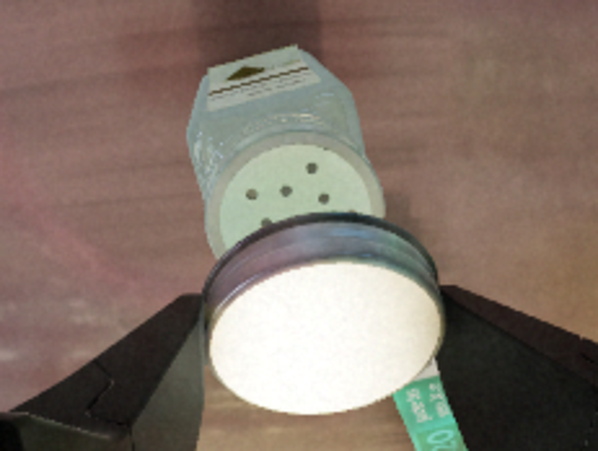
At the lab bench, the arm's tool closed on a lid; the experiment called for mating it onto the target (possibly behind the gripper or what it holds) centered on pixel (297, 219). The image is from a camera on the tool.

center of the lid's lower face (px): [320, 305]
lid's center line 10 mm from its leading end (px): [326, 346]
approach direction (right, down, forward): [0.03, -0.41, 0.91]
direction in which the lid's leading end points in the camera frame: [0.04, -0.63, 0.78]
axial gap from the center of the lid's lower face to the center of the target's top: 21.6 mm
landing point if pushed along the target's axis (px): [307, 253]
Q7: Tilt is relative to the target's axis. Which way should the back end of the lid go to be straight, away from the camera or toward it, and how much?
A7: Toward the camera, 14 degrees.
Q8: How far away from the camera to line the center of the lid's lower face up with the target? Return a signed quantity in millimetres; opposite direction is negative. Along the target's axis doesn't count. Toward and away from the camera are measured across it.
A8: -8.4
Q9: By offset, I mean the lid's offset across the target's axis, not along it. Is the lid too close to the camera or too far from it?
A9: Too far
